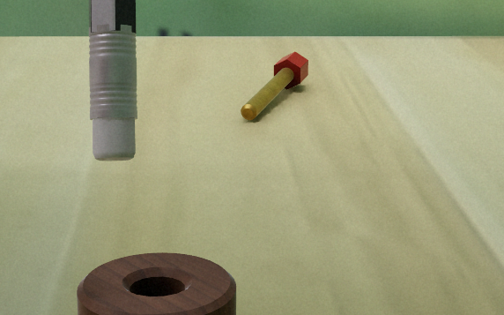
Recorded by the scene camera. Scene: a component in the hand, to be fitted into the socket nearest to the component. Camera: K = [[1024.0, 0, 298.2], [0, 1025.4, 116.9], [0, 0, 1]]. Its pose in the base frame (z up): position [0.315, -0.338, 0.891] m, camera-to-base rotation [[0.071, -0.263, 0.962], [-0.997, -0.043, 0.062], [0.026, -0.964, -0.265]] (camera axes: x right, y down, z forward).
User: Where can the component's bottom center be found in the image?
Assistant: (114, 160)
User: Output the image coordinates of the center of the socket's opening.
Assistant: (157, 281)
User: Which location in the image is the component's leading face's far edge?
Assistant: (114, 161)
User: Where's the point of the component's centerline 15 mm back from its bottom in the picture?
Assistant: (113, 65)
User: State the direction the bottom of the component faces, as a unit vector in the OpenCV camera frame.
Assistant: [0.03, 1.00, -0.08]
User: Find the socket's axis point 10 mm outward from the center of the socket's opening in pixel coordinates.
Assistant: (156, 224)
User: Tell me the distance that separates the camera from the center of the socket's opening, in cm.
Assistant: 17.2 cm
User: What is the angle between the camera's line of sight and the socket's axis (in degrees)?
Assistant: 66
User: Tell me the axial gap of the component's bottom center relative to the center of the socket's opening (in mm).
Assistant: 21.2
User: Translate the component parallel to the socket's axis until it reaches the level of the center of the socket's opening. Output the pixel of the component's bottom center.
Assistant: (117, 284)
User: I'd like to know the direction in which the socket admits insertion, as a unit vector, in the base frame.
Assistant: [0.00, 0.00, -1.00]
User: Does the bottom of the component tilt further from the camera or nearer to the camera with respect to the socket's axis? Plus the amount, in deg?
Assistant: 20° nearer
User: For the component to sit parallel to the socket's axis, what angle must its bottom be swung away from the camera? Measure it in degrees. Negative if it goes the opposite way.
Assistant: 20
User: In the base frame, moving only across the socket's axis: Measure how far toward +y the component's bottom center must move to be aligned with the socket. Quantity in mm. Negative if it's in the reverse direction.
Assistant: -6.2
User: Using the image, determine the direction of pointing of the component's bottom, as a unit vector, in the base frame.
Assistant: [-0.34, -0.08, -0.94]
